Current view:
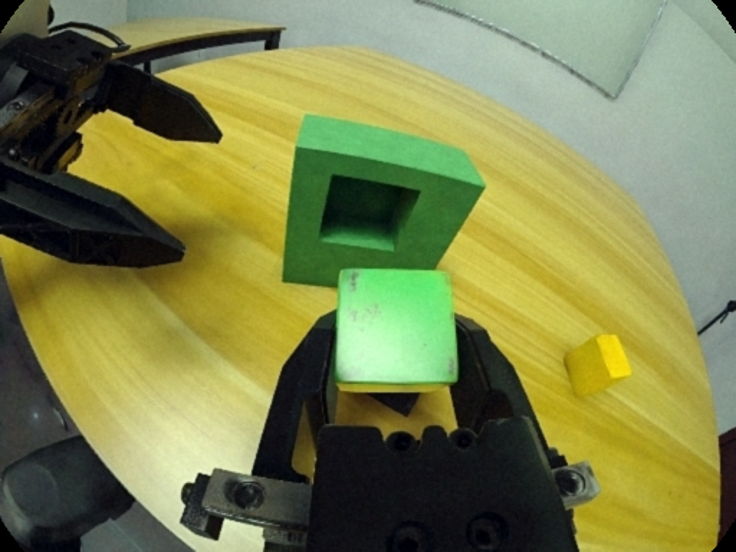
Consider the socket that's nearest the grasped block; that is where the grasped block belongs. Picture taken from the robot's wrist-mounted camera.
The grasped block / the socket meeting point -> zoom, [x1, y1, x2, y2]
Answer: [180, 90, 560, 470]
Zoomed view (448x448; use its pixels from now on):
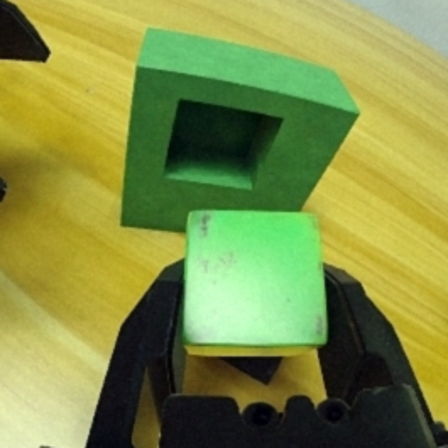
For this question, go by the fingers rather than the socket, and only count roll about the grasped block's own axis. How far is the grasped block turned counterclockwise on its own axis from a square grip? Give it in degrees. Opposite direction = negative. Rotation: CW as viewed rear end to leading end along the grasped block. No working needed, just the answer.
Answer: -1
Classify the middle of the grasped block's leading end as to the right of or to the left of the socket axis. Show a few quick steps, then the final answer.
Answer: Leading end at [248, 236], socket at [220, 148]
Gap along the axis ≈ 48.0 mm
Pushed straight in, it lands at [235, 145]
Its miss has a component of 15.9 px right
Scale that way ≈ 2.3 px/mm
Offset = 15.9 / 2.3 = 6.9 mm
So: Right
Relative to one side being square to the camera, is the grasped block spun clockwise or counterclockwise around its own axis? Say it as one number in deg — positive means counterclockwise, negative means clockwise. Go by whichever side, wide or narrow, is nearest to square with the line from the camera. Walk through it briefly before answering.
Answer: Across its leading end, its midline runs from [190, 234] to [304, 237]
Square to the camera, that would run from [191, 236] to [305, 235]
So it's rolled about 6° clockwise
So: -6
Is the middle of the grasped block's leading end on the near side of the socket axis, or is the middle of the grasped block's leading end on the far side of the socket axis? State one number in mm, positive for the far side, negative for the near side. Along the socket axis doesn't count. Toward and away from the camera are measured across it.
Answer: -0.8
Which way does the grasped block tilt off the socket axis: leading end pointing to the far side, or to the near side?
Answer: Near side
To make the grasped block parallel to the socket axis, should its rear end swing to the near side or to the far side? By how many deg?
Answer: 12° to the near side
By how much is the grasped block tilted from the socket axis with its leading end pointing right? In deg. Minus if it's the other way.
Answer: +6
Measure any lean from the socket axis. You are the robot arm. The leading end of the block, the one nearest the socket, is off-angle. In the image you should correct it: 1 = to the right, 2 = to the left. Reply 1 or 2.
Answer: 2
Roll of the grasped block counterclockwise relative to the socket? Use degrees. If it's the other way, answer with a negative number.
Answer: +14
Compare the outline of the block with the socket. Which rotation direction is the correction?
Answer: Clockwise
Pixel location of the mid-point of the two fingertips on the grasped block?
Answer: [247, 274]
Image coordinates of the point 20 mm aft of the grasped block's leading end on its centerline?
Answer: [248, 292]
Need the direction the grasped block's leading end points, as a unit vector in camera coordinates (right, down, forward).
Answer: [0.02, -0.90, 0.43]
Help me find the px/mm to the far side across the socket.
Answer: 1.7
